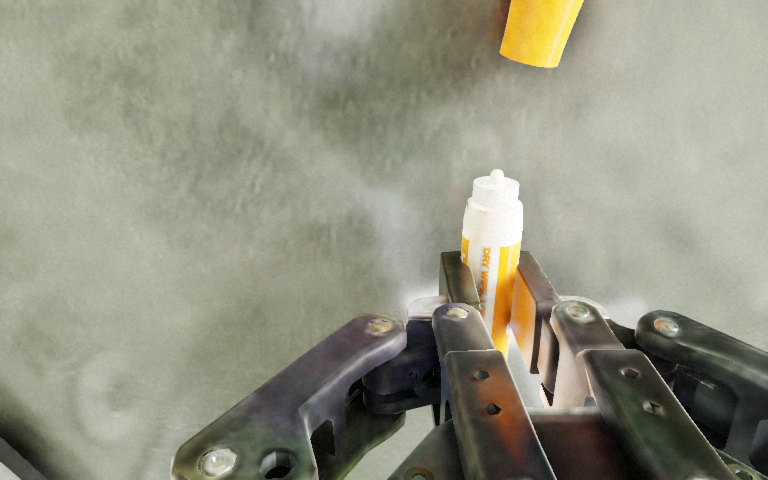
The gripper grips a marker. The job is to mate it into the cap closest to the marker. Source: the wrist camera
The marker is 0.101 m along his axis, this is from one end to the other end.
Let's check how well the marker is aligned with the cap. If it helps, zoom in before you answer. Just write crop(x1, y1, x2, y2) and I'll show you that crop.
crop(240, 0, 610, 370)
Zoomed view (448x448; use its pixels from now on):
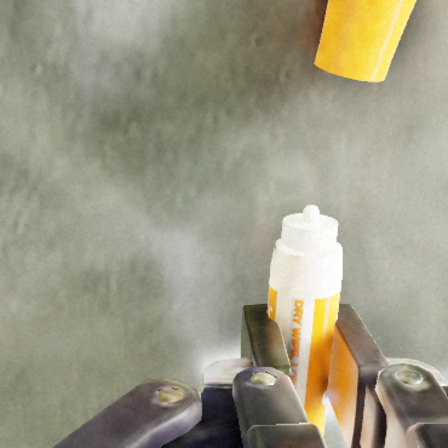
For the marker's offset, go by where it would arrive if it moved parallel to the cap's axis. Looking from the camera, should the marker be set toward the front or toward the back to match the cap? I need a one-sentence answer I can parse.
It should be set toward the back.
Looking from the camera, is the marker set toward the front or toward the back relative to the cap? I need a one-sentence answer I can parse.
It is set toward the front.
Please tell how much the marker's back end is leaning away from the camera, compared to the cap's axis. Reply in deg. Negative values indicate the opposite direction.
-5
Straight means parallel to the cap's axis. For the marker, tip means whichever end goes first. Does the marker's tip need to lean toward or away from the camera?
It needs to lean toward the camera.
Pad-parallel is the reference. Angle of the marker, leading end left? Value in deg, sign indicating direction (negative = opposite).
0
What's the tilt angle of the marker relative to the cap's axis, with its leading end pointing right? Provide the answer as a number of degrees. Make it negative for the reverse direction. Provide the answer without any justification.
-11
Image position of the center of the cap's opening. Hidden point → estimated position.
(349, 70)
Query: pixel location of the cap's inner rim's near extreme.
(347, 77)
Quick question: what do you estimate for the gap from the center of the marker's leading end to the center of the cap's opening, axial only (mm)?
29.1
